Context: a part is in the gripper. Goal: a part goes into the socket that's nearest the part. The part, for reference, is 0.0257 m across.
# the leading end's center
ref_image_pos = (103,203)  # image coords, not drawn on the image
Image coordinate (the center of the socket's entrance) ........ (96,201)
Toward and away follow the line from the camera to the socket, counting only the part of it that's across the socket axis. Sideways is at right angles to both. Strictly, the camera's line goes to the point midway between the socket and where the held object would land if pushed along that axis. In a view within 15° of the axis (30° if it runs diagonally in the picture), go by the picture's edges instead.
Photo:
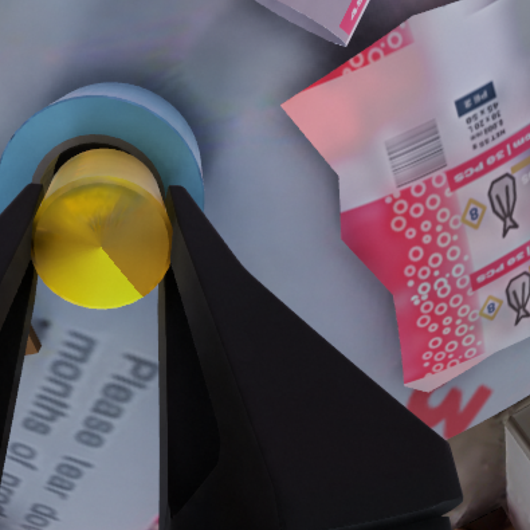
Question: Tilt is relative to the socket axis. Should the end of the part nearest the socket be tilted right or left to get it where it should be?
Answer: right
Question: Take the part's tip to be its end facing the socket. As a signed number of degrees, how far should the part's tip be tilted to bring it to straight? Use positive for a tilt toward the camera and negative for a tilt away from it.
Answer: +6°
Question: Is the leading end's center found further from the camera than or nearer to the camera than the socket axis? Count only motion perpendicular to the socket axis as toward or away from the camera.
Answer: Nearer
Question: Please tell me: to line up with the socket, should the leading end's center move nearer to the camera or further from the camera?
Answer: Further
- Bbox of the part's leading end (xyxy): [47, 148, 160, 256]
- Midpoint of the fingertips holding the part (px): (103,207)
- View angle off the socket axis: 20°
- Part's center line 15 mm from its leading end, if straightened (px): (93,226)
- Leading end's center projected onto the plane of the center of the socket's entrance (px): (105,200)
